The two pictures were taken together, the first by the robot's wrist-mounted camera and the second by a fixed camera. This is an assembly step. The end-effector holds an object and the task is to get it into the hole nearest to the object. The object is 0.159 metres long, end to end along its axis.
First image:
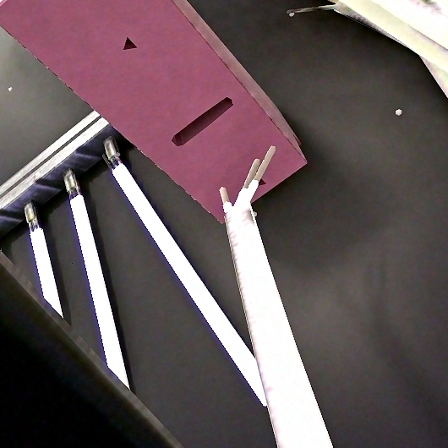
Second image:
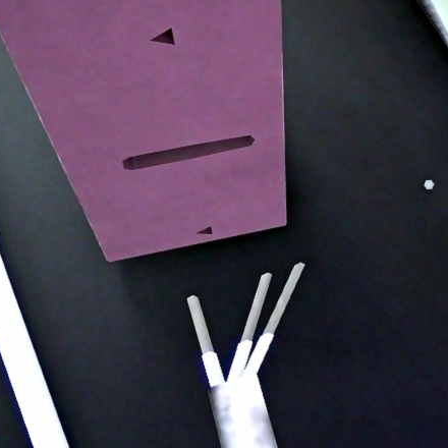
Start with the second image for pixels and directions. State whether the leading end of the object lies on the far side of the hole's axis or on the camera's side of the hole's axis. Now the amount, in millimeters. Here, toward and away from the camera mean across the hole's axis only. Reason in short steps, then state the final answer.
The second image: leading end at (246, 282), hole at (189, 152)
The first image: leading end at (247, 169), hole at (202, 121)
Let g be the gap along the axis, d the offset away from the second image's camera, and s the offset to the right in the second image
s ≈ 5.7 mm
In the second image it looks 26.2 mm out along the axis: 0.86 g + 0.51 d - 0.01 s = 26.2
In the first image it looks 18.4 mm out along the axis: 0.52 g + 0.78 d - 0.35 s = 18.4
Solving: g = 24.8 mm, d = 9.6 mm
So: 9.6 mm to the far side

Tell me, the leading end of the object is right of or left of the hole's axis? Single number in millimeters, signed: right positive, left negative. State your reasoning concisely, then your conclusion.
Leading end at (246, 282), hole at (189, 152)
Gap along the axis ≈ 24.7 mm
Pushed straight in, it lands at (223, 170)
Its miss has a component of 29.1 px right
Scale that way ≈ 5.09 px/mm
Offset = 29.1 / 5.09 = 5.7 mm
So: 5.7

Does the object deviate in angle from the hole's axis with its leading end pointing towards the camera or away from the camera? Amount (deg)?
13 degrees away

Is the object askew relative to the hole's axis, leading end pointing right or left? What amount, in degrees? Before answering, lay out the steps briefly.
Leading end at (246, 282)
30 mm back along its center line: (294, 422)
If it were straight, that would be at (280, 440)
The difference has a component of 15.8 px right
At about 5.91 px/mm, that's 15.8 / 5.91 = 2.7 mm
Its tail end leans asin(2.7 / 30) = 5° that way, so its leading end points left
So: 5 degrees left
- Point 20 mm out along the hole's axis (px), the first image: (212, 153)
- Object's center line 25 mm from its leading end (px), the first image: (260, 200)
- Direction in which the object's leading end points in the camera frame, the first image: [-0.21, -0.45, 0.87]
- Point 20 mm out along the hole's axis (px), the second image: (207, 245)
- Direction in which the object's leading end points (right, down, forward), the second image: [-0.32, -0.69, 0.65]
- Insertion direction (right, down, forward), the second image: [-0.23, -0.84, 0.48]
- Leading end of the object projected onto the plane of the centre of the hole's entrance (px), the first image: (232, 129)

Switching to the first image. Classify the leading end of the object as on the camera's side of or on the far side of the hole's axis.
Far side
